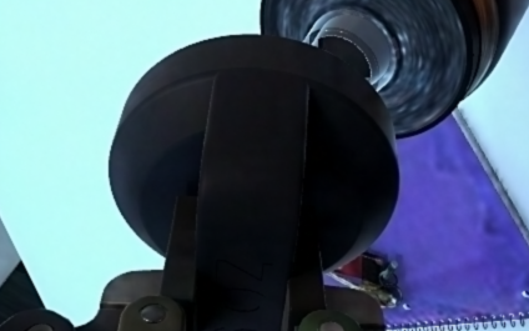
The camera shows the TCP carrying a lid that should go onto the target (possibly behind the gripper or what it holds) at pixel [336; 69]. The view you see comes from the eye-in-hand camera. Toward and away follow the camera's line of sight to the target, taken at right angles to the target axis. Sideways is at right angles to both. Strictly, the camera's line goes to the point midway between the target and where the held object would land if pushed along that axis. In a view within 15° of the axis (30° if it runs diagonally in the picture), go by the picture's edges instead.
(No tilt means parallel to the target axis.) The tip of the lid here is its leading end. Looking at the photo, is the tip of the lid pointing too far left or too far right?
It's pointing too far left.
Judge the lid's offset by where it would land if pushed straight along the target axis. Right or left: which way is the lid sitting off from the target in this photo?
left
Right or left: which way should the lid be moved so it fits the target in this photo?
right
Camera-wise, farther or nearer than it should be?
Farther
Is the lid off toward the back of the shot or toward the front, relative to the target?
Toward the back
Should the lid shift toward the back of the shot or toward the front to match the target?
Toward the front
